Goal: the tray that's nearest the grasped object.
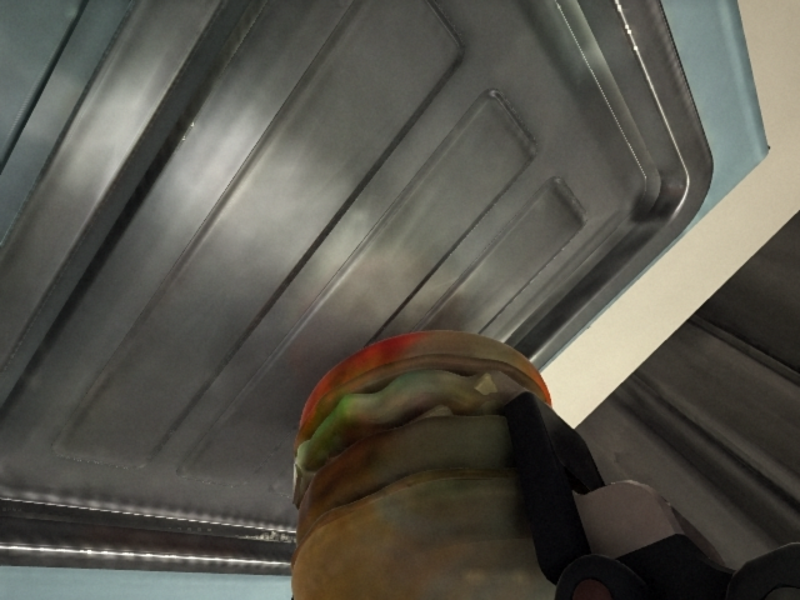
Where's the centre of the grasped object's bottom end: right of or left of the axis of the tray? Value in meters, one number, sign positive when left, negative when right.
-0.0127
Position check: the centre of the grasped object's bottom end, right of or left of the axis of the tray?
Right
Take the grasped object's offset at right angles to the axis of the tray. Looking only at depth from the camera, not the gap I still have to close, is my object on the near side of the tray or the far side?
It's on the far side.
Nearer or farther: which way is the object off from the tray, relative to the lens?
Farther
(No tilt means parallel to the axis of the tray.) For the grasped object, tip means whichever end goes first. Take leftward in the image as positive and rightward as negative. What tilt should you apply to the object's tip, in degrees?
13°
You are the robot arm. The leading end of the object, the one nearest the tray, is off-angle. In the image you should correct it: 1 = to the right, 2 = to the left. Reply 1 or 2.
2
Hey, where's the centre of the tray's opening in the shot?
[349, 346]
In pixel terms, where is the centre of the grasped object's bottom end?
[424, 415]
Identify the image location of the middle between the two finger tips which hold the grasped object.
[432, 466]
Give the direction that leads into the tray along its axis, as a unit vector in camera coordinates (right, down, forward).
[-0.32, -0.51, 0.80]
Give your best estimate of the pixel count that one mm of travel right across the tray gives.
3.4
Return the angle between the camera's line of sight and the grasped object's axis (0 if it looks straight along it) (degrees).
54°
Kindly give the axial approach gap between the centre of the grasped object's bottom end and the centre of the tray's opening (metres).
0.0099 m
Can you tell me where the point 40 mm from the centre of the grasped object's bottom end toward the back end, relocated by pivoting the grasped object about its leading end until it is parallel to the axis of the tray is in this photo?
[485, 541]
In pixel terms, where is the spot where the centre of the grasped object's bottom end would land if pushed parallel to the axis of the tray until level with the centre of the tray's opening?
[413, 394]
